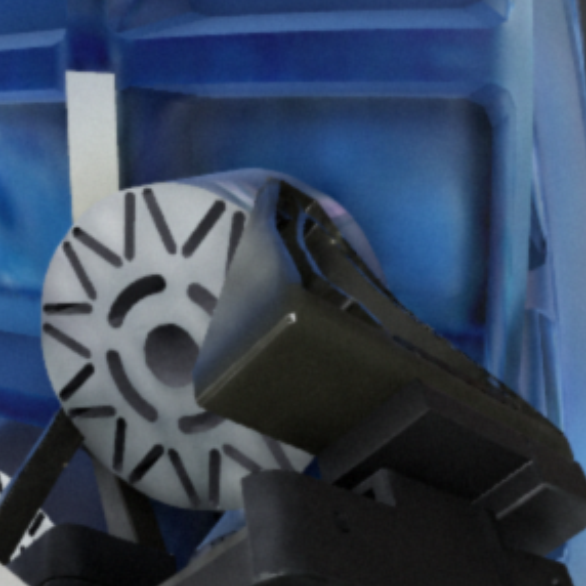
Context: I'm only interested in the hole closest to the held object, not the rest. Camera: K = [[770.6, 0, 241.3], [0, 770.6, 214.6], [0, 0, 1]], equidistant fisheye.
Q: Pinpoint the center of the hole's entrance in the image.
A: [302, 274]
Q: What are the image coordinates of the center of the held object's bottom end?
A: [253, 311]
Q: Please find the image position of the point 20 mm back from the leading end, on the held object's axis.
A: [217, 331]
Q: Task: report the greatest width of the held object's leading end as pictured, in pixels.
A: 283
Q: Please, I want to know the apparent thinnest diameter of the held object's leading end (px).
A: 246
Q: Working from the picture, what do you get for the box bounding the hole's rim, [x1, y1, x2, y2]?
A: [111, 81, 517, 466]
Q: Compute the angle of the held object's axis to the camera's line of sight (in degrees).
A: 29.5
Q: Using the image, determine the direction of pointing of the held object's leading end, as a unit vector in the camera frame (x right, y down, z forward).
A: [0.45, -0.13, 0.89]
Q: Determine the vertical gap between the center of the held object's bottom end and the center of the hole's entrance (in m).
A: 0.0079
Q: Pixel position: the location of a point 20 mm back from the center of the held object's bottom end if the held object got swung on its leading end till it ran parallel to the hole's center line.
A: [222, 339]
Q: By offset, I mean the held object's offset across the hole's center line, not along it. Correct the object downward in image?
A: No
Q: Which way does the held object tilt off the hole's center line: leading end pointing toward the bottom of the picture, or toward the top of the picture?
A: down
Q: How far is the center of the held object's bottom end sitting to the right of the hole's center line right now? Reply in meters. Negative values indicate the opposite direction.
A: -0.0105
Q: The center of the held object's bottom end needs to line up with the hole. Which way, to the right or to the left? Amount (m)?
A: 0.0105 m right
